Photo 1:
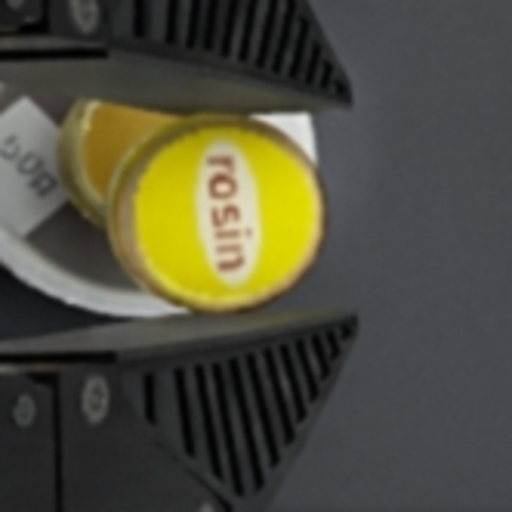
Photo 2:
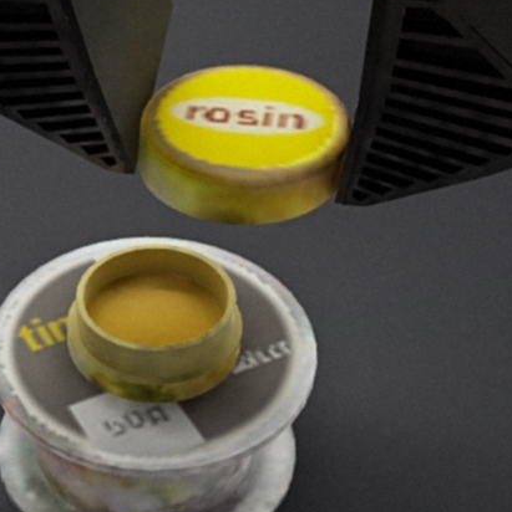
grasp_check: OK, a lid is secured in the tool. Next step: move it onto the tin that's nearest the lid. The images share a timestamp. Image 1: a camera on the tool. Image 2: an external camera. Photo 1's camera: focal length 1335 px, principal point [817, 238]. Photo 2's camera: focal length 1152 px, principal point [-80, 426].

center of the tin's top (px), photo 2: [155, 294]
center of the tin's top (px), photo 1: [164, 152]
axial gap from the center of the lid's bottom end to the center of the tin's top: 27.4 mm
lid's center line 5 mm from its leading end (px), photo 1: [222, 213]
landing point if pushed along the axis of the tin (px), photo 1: [183, 218]
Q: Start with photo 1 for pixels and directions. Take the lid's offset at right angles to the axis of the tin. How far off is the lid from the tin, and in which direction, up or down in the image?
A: 10.9 mm down
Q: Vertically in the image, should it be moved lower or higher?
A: Higher
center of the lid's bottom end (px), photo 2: [239, 162]
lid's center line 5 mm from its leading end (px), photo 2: [242, 133]
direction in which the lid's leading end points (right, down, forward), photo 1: [-0.58, 0.00, 0.81]
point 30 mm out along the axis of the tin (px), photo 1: [198, 139]
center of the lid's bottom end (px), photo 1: [215, 213]
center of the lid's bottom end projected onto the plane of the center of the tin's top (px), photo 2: [223, 295]
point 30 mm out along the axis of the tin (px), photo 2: [163, 148]
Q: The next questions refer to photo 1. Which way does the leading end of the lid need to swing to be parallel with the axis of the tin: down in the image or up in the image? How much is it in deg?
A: 1° down
